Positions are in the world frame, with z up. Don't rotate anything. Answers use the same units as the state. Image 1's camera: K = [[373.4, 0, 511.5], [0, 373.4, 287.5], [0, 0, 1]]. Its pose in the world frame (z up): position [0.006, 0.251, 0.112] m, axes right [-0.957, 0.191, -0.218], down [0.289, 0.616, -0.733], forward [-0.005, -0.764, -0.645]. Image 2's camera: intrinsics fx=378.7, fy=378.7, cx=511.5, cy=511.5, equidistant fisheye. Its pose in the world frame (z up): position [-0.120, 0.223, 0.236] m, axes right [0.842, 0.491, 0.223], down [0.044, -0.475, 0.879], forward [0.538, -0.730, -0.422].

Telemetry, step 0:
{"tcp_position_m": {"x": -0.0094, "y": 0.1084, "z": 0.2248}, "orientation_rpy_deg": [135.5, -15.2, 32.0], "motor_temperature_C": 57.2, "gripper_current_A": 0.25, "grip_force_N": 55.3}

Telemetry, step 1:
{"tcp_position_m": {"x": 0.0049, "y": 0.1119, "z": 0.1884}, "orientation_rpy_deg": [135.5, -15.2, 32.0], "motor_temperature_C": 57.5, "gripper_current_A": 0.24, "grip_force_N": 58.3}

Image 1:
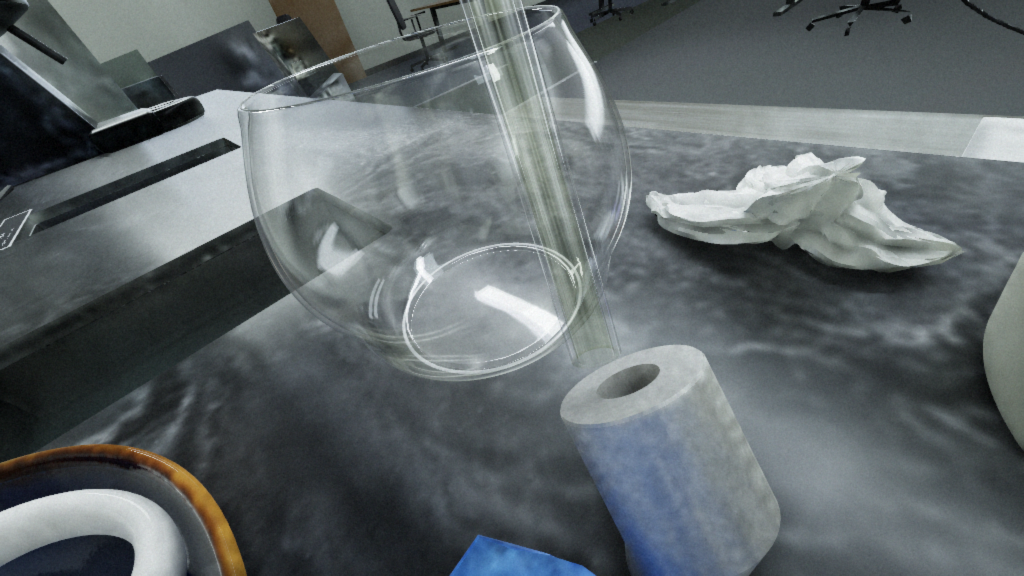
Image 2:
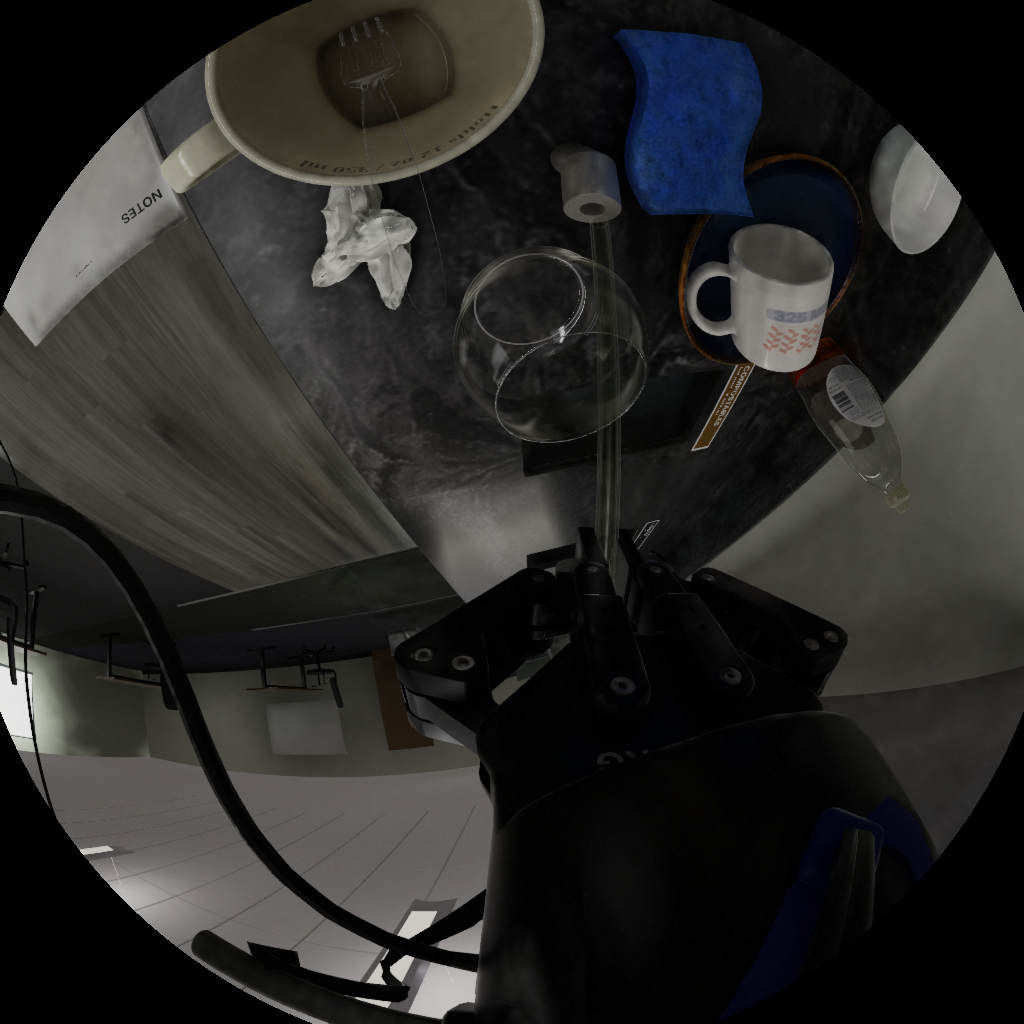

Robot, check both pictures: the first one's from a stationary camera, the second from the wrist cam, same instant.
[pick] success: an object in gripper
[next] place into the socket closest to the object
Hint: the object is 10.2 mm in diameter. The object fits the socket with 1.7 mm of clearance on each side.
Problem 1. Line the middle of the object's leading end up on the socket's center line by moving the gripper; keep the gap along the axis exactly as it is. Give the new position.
{"x": 0.0014, "y": 0.1112, "z": 0.1886}
